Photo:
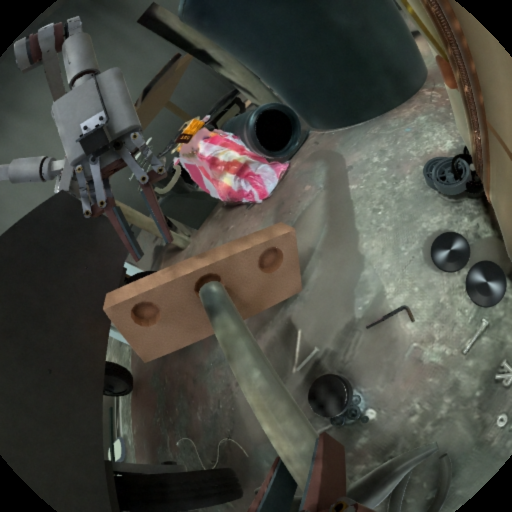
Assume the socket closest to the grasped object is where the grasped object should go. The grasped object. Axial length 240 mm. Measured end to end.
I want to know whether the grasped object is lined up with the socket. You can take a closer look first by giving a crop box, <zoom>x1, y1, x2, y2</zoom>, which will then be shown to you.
<zoom>170, 250, 310, 390</zoom>
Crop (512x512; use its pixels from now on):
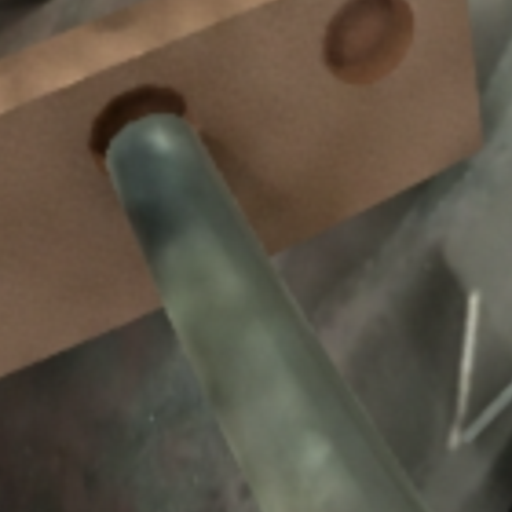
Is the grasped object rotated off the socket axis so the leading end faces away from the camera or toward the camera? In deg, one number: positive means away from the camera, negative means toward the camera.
-11
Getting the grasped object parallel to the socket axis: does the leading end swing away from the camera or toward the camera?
Away
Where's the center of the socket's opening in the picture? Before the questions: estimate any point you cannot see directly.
(144, 136)
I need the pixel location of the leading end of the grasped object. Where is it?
(150, 148)
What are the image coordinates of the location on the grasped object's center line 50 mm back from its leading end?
(211, 281)
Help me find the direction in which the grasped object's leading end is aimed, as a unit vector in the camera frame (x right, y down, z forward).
[-0.43, -0.55, 0.72]
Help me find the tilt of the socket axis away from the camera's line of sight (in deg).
34°
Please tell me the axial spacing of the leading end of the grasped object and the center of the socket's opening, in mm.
6.3 mm
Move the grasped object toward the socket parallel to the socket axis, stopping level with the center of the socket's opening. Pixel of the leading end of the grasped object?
(144, 137)
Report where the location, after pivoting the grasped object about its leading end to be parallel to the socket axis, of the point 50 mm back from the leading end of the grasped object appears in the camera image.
(208, 253)
